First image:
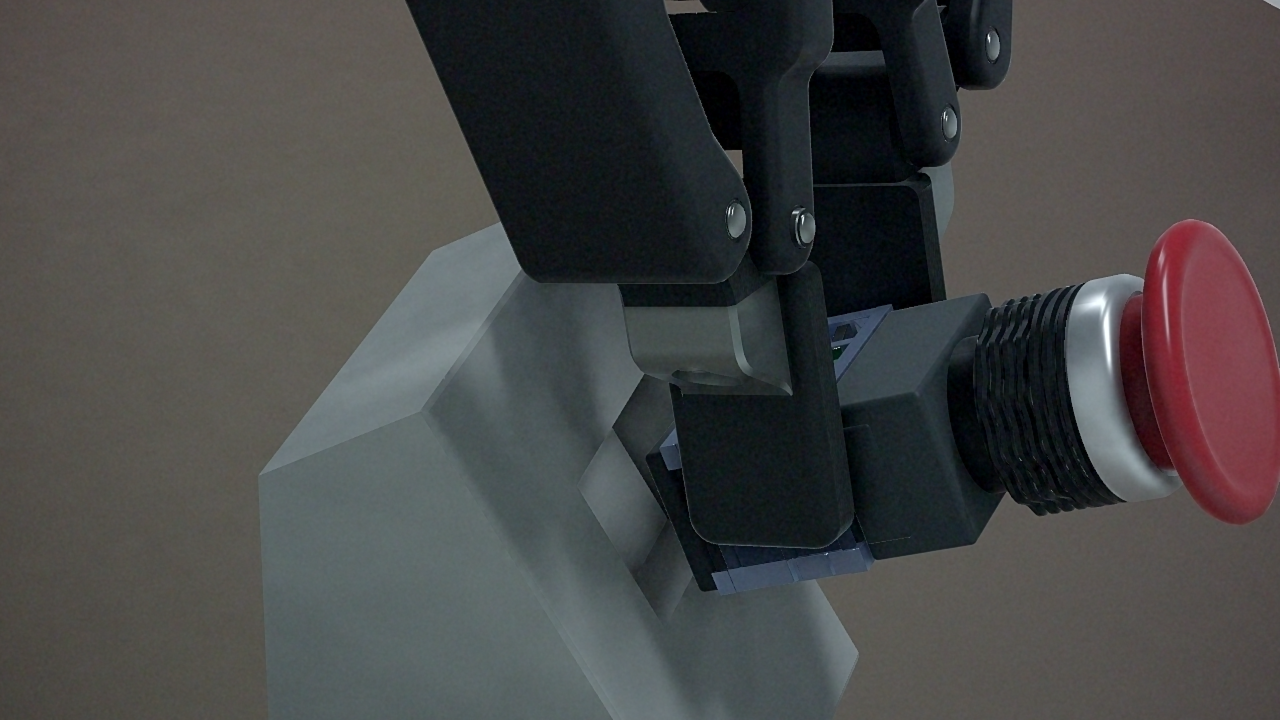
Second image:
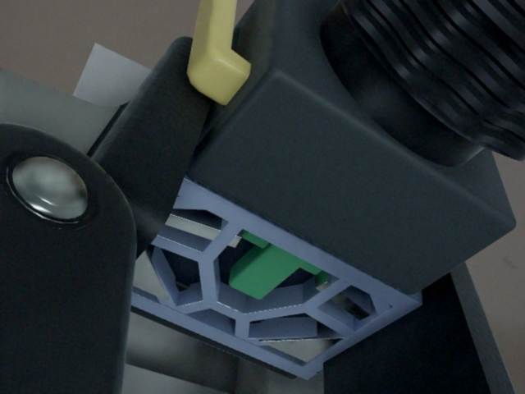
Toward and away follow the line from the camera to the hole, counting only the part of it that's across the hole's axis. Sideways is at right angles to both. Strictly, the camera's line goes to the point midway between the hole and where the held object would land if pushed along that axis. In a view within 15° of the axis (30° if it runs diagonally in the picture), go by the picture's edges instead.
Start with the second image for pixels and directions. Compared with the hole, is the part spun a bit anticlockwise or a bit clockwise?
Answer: clockwise

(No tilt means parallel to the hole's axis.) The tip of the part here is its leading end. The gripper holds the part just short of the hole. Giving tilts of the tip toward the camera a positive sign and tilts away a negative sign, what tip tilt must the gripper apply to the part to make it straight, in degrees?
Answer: -9°

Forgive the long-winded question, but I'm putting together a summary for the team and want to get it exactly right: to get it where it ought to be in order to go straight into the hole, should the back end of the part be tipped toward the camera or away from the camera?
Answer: Toward

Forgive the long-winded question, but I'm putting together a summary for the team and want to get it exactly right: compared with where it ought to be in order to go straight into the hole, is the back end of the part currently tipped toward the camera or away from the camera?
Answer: Away

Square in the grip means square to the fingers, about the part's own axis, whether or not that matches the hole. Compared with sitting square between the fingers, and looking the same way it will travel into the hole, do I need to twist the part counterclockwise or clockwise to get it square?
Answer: clockwise
